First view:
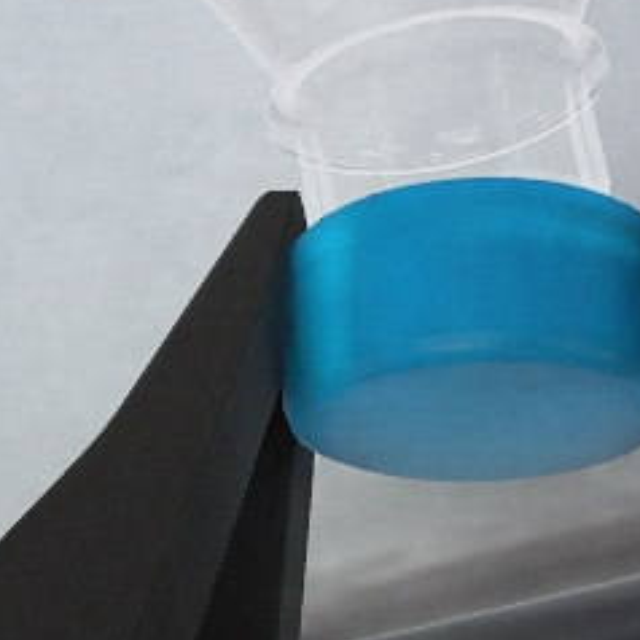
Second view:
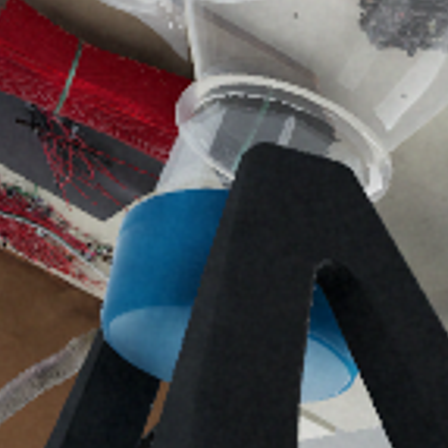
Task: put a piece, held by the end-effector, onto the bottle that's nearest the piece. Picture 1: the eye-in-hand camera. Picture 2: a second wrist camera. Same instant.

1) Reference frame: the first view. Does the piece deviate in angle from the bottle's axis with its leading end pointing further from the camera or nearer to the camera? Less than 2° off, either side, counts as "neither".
further
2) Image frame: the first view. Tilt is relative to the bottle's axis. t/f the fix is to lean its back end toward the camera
false
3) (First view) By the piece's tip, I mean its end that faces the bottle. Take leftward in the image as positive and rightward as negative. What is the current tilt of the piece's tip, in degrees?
-9°
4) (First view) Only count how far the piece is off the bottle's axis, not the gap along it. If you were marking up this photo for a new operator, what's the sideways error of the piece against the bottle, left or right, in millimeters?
Right, 0.6 mm
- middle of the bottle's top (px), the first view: (466, 232)
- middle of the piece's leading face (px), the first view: (480, 265)
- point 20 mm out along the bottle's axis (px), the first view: (512, 463)
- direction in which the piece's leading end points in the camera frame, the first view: [-0.03, -0.85, 0.52]
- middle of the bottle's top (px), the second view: (250, 227)
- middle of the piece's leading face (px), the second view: (241, 251)
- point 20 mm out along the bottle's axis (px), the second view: (198, 374)
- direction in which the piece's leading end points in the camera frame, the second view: [0.21, -0.75, 0.63]
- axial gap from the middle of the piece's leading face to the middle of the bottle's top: 3.2 mm
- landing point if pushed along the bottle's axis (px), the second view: (249, 229)
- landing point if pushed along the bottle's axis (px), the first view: (472, 230)
